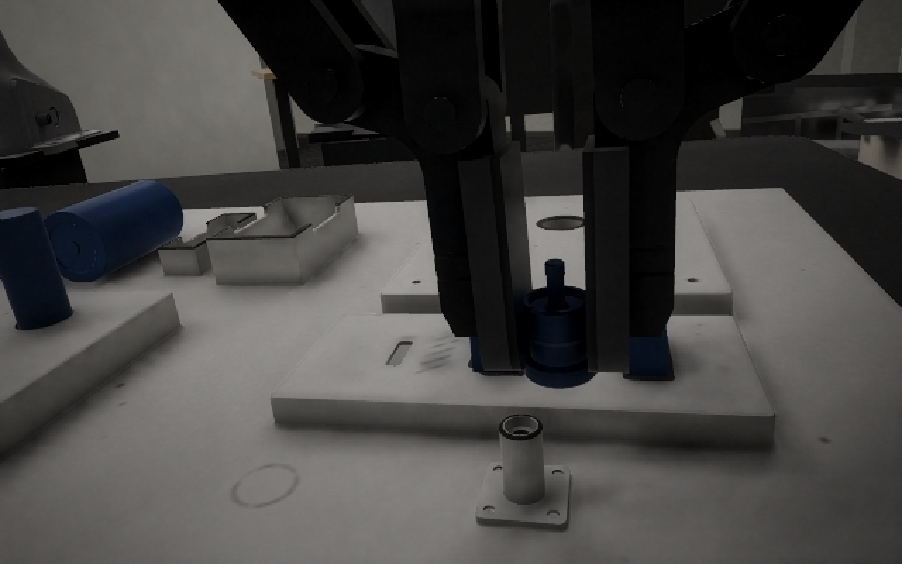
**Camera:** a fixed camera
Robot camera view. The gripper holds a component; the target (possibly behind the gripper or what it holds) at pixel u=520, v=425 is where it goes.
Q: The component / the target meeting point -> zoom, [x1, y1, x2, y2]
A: [430, 240, 710, 520]
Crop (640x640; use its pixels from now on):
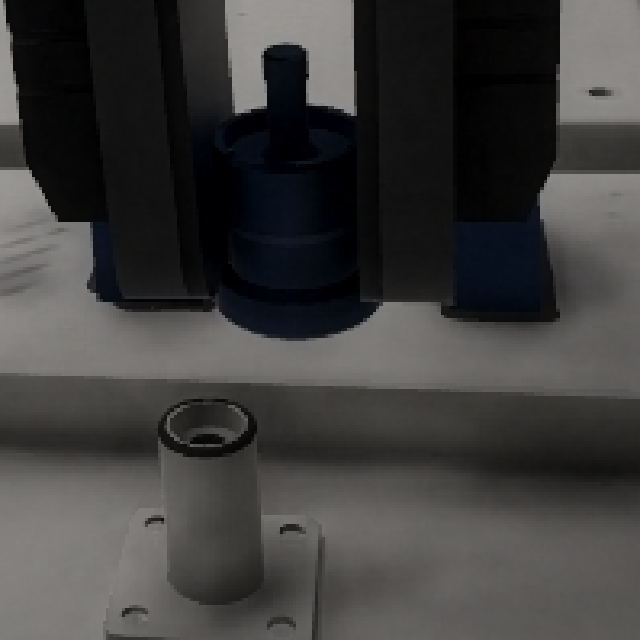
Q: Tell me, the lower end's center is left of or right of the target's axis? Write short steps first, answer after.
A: Lower end at (298, 297), target at (206, 423)
Gap along the axis ≈ 11.2 mm
Pushed straight on, it lands at (302, 415)
Its miss has a component of 96.5 px right
Scale that way ≈ 11.98 px/mm
Offset = 96.5 / 11.98 = 8.1 mm
Answer: right
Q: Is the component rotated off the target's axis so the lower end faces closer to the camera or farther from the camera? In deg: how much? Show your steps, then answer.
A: If it were straight, the component would be seen about 61° from end-on
It's seen about 60° from end-on
Its top leans 61 - 60 = 1° closer to the camera, so its lower end points farther from the camera
Answer: farther, 1°
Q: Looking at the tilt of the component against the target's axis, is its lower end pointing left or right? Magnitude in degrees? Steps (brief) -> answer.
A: Lower end at (298, 297)
20 mm back along its center line: (285, 69)
If it were straight, that would be at (289, 67)
The difference has a component of 5.0 px left
At about 13.23 px/mm, that's 5.0 / 13.23 = 0.4 mm
Its top leans asin(0.4 / 20) = 1° that way, so its lower end points right
Answer: right, 1°
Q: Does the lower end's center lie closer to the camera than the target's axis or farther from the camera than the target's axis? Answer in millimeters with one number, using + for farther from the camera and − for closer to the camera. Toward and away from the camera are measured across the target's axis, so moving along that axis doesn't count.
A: 0.8
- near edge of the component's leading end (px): (303, 342)
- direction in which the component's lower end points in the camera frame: [0.11, 0.92, 0.37]
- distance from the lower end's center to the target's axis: 8.1 mm
